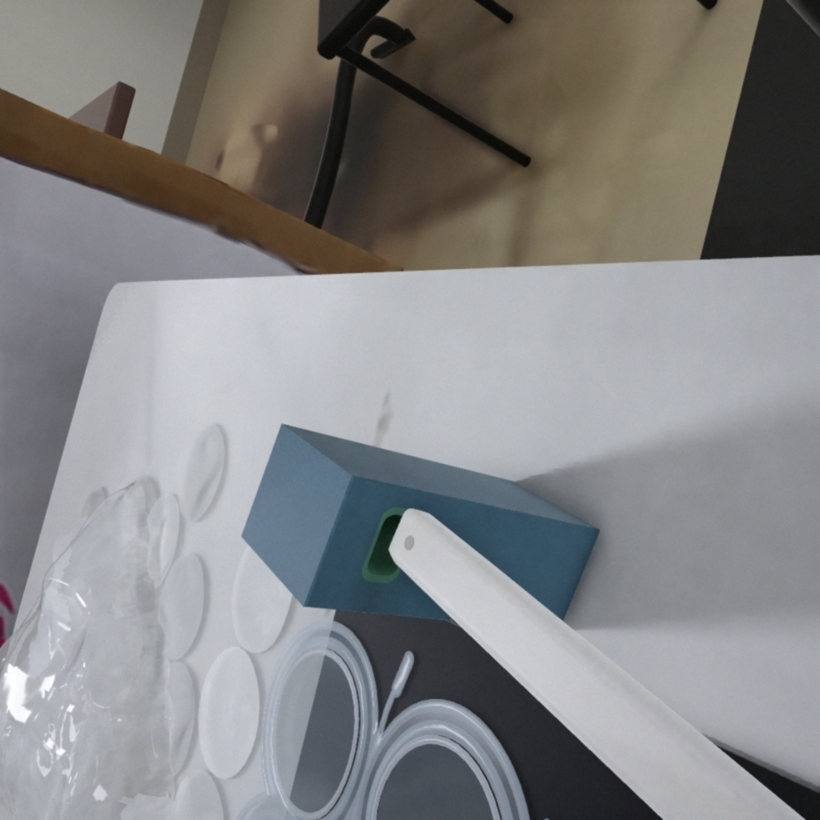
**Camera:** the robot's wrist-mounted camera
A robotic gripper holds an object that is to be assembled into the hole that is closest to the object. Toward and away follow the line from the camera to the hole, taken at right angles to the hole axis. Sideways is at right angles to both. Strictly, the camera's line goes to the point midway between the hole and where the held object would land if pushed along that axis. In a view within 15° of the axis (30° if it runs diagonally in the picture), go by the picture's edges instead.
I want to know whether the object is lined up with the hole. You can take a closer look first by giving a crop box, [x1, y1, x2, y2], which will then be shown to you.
[260, 340, 560, 640]
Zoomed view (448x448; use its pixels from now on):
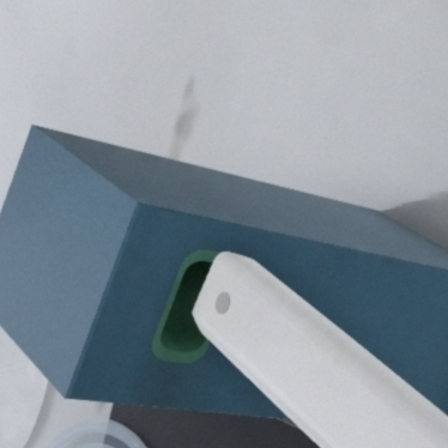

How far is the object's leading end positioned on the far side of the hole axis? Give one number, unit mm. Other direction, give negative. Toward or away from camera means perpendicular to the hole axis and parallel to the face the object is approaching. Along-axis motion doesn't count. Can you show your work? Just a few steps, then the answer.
Leading end at x=213, y=283, hole at x=194, y=307
Gap along the axis ≈ 9.1 mm
Pushed straight in, it lands at x=180, y=258
Its miss has a component of 41.1 px nearer to the camera
Scale that way ≈ 5.21 px/mm
Offset = 41.1 / 5.21 = 7.9 mm
=> -7.9

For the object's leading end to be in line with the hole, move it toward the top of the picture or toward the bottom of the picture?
Down

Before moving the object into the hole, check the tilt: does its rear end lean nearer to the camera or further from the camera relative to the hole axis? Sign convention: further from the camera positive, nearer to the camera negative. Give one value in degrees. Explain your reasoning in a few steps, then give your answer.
If it were straight, the object would be seen about 41° from end-on
It's seen about 41° from end-on
Its rear end leans 41 - 41 = 0°
=> 0

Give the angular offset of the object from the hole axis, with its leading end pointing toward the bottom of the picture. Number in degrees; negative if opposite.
-2

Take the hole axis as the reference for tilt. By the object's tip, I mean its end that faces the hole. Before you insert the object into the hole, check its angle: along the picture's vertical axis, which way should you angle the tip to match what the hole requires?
Down

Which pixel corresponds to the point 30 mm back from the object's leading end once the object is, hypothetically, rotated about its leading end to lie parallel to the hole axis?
x=346, y=386

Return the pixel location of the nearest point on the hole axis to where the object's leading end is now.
x=227, y=333
